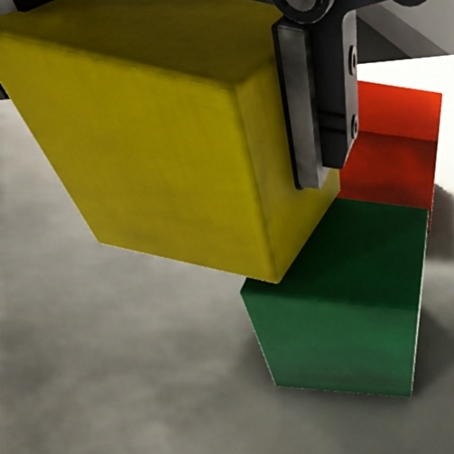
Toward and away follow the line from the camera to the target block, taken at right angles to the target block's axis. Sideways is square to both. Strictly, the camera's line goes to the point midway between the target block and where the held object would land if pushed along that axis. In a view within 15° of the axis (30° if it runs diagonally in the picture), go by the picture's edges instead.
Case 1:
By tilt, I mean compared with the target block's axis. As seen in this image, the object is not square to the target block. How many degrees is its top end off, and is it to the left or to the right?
2 degrees, to the right
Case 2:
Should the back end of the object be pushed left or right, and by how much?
Left, 2°
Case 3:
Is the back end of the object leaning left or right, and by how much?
Right, 2°
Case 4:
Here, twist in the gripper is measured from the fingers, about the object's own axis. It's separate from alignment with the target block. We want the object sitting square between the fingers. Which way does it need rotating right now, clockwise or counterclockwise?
It needs rotating counterclockwise, by 8°.
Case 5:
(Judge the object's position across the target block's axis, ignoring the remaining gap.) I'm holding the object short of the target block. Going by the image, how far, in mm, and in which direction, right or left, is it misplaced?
30.1 mm, left
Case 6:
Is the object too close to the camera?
No.
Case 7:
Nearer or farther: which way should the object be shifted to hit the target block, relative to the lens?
Nearer
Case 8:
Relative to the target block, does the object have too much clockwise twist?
Yes.
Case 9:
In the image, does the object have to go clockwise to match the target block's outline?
No.
